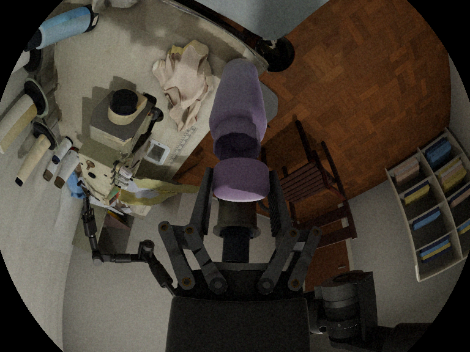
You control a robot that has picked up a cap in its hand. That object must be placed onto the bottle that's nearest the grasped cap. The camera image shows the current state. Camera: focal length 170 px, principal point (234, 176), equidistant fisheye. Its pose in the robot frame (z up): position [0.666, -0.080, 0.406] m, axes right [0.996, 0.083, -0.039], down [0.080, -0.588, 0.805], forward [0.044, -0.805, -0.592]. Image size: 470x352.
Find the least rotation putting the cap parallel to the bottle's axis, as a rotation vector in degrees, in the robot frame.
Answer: [-14, -2, 0]
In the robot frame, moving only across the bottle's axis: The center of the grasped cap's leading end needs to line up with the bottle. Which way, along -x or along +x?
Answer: -x
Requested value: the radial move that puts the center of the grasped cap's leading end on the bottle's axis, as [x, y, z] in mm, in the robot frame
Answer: [-6.2, 12.2, 0.0]
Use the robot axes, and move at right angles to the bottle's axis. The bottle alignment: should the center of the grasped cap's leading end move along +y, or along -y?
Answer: +y
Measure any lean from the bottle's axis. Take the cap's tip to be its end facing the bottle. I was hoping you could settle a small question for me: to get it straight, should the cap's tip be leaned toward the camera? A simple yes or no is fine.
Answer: No
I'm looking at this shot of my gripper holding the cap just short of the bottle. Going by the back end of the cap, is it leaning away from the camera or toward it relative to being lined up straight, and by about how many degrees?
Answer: Away from the camera, 14°
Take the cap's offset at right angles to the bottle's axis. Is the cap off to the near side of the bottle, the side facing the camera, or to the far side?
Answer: far
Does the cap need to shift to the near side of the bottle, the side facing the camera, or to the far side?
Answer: near
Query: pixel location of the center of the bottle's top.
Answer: (236, 150)
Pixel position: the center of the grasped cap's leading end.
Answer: (241, 170)
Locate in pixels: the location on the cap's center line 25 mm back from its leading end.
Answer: (240, 193)
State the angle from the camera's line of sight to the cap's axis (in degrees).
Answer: 65°
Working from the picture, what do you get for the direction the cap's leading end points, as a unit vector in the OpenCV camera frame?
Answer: [0.03, -0.92, 0.38]
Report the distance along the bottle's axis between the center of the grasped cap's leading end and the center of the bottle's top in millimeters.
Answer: 16.0 mm
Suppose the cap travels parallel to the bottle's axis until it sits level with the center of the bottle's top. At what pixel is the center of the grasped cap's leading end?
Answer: (241, 158)
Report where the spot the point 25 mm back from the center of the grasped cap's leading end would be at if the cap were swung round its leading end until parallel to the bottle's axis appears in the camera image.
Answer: (240, 191)
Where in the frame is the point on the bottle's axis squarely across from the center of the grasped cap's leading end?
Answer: (236, 161)
